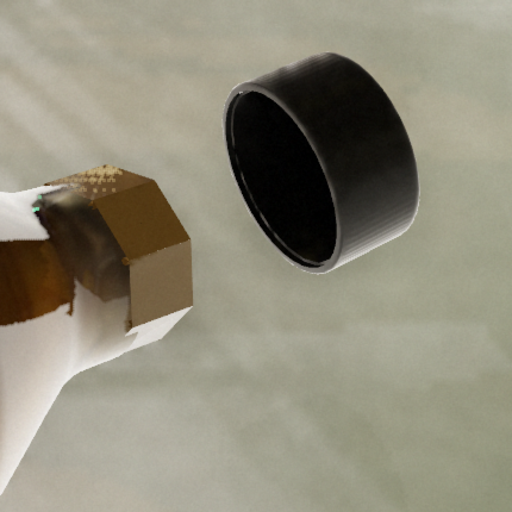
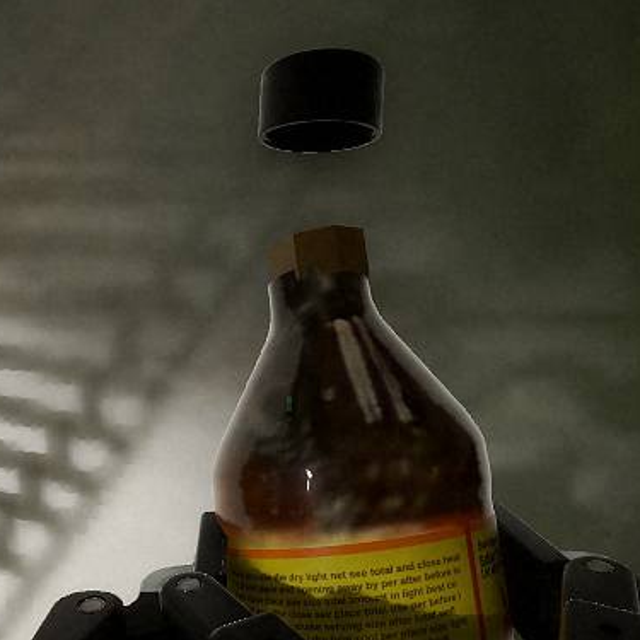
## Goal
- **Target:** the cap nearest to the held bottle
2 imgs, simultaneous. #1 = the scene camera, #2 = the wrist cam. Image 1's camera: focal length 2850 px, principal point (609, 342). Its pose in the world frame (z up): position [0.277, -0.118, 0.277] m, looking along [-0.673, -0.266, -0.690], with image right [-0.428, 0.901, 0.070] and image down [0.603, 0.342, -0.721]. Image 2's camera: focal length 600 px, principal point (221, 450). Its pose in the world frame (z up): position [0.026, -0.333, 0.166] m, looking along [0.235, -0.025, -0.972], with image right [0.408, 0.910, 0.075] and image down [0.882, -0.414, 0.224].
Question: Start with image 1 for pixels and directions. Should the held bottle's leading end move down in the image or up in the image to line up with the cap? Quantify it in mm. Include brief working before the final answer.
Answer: Leading end at (135, 251), cap at (281, 180)
Gap along the axis ≈ 25.9 mm
Pushed straight in, it lands at (285, 184)
Its miss has a component of 4.8 px down in the image
Scale that way ≈ 6.83 px/mm
Offset = 4.8 / 6.83 = 0.7 mm
=> up, 0.7 mm

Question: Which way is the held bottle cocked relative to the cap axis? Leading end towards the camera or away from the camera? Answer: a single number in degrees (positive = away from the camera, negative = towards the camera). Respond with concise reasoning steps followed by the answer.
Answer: If it were straight, the held bottle would be seen about 68° from end-on
It's seen about 52° from end-on
Its rear end leans 68 - 52 = 16° towards the camera, so its leading end points away from the camera
=> 16

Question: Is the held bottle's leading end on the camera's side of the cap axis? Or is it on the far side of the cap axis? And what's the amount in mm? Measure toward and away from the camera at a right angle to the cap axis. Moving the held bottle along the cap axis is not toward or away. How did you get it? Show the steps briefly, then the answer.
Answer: Image 1: leading end at (135, 251), cap at (281, 180)
Image 2: leading end at (316, 244), cap at (318, 137)
Let g be the gap along the axis, d the offset away from image 1's camera, and s the offset downward in image 1
s ≈ 0.7 mm
In image 1 it looks 23.1 mm out along the axis: 0.9 g + 0.43 d = 23.1
In image 2 it looks 0.7 mm across the axis (right is positive): -0.83 d + 0.55 s = 0.7
Solving: g = 25.8 mm, d = -0.4 mm
=> camera's side, 0.4 mm
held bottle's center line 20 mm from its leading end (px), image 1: (25, 287)
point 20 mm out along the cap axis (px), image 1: (167, 231)
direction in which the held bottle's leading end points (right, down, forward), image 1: [0.63, -0.27, 0.73]
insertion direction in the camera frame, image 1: [0.77, -0.40, 0.50]
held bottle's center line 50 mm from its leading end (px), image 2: (343, 432)
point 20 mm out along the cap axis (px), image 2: (315, 220)
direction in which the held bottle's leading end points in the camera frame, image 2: [-0.14, -0.99, 0.03]
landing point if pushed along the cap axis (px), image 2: (321, 137)

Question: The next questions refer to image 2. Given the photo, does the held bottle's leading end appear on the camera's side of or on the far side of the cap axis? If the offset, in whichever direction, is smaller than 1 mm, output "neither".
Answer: neither
